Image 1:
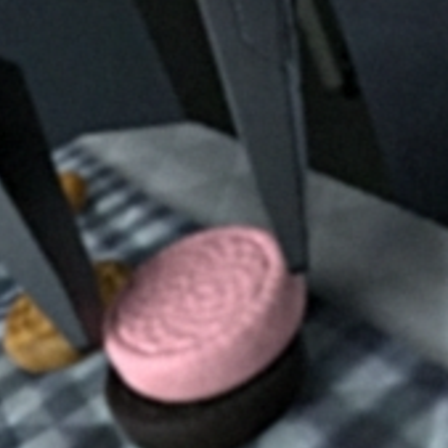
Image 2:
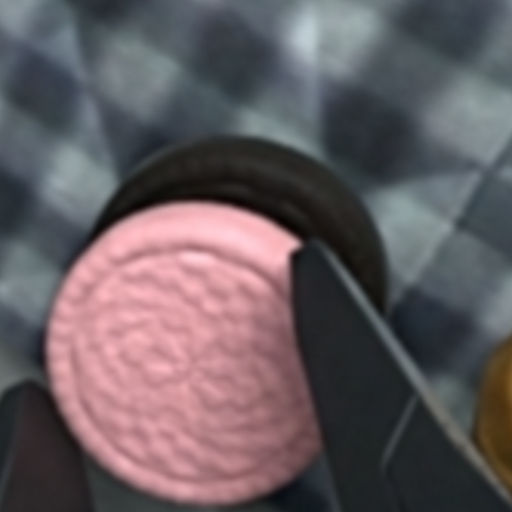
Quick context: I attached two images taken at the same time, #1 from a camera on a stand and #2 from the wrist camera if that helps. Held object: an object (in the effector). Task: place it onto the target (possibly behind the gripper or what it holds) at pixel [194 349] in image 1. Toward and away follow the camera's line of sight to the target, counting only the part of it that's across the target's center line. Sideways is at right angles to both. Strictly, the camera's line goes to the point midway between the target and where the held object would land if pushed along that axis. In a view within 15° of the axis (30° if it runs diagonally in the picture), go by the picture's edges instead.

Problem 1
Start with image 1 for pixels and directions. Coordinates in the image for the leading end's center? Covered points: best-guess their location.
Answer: [212, 325]
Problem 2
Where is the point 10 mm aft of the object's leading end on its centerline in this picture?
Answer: [190, 288]
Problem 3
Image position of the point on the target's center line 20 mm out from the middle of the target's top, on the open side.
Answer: [154, 268]
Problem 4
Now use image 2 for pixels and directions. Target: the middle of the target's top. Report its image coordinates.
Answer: [226, 304]
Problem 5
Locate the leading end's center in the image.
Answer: [205, 342]
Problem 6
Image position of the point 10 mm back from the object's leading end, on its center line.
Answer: [189, 372]
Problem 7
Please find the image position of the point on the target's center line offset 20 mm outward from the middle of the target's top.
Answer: [190, 375]
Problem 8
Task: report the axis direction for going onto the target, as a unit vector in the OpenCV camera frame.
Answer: [0.26, -0.40, 0.88]
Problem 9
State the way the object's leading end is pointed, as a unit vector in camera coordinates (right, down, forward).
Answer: [0.24, -0.32, 0.92]
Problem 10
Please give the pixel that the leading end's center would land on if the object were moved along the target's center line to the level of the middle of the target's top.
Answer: [209, 335]
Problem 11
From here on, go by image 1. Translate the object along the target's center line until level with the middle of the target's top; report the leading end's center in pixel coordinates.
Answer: [216, 333]
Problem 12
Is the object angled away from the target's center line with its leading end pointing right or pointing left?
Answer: right
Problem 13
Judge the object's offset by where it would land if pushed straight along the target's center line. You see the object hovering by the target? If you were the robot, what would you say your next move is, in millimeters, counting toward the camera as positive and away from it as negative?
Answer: +1.7 mm
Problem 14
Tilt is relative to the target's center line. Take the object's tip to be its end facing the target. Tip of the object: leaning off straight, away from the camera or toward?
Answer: Away
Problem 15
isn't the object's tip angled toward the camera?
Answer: no
